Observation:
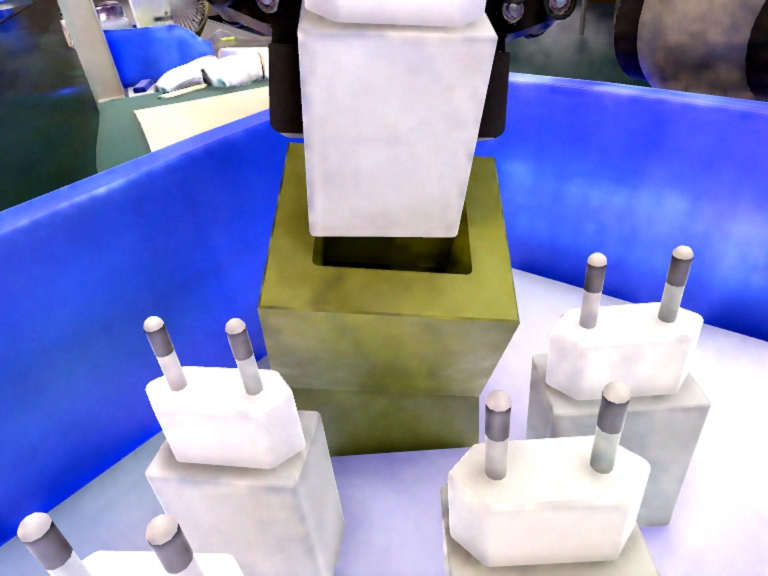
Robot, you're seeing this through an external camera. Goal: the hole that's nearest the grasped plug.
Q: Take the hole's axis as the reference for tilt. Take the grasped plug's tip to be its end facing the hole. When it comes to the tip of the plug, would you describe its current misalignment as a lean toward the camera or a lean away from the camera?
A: Toward
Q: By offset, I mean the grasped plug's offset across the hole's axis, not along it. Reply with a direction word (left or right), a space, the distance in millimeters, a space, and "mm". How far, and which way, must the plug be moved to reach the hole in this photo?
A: right 4 mm
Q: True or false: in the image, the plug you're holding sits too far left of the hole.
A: True
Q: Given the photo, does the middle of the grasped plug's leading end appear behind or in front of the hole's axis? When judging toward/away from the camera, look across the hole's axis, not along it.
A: behind
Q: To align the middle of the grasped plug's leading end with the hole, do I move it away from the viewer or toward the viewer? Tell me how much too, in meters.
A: toward, 0.001 m
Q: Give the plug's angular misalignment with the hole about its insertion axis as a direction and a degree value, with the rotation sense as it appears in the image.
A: anticlockwise 4 deg
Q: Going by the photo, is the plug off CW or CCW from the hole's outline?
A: It's off 4° CCW.
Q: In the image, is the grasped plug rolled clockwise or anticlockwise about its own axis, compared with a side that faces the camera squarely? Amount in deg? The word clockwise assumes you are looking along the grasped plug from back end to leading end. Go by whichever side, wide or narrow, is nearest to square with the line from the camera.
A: anticlockwise, 5 deg
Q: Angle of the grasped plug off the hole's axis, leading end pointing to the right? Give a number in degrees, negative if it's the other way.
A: 2
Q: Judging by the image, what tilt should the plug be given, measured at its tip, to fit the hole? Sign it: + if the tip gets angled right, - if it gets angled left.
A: -2°
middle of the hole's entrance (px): (393, 229)
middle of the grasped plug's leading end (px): (382, 210)
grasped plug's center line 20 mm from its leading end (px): (386, 142)
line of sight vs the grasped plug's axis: 52 deg
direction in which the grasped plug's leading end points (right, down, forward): [-0.06, 0.69, 0.72]
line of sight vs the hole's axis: 42 deg
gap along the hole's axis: 0.006 m
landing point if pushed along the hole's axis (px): (380, 226)
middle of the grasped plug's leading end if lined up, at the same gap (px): (395, 213)
